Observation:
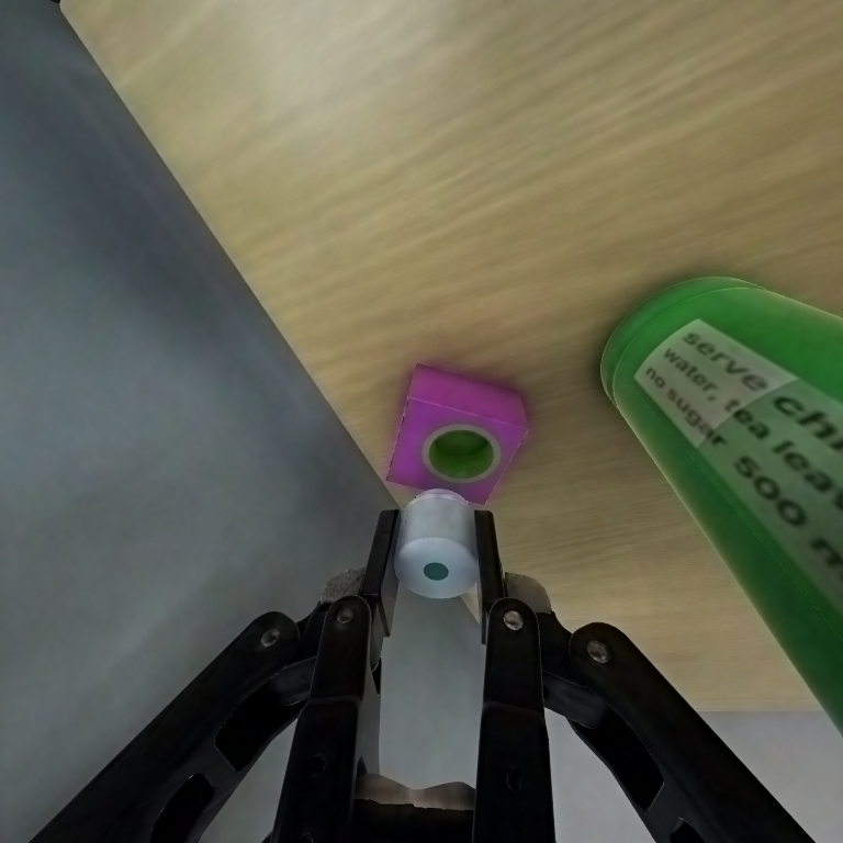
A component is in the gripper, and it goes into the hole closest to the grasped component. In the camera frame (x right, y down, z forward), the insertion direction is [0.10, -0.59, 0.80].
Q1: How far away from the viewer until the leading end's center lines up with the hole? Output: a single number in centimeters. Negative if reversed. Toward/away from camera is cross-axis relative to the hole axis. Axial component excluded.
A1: -0.35

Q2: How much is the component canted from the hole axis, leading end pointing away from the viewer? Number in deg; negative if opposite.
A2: 10

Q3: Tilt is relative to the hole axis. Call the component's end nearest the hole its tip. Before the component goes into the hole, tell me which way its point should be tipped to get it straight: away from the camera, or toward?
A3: Toward

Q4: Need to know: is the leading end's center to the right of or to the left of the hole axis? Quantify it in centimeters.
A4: left, 0.84 cm

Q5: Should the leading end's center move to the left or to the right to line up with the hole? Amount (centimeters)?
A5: right, 0.84 cm

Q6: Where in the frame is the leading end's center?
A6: (440, 513)

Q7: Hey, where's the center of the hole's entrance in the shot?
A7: (460, 455)

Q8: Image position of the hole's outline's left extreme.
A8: (428, 454)

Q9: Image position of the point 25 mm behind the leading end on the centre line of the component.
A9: (436, 562)

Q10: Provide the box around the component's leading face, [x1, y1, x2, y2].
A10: [409, 488, 471, 535]

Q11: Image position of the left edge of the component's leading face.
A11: (409, 511)

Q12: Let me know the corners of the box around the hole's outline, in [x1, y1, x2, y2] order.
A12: [428, 429, 493, 478]

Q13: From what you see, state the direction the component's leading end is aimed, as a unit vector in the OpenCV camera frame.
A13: [0.10, -0.45, 0.89]

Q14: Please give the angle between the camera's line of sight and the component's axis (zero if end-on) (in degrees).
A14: 42 deg

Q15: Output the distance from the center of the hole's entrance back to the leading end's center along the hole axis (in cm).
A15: 3.24 cm

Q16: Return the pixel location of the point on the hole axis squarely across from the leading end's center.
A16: (460, 508)

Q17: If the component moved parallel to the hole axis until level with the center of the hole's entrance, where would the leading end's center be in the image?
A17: (443, 460)

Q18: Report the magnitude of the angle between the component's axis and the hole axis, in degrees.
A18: 10 deg
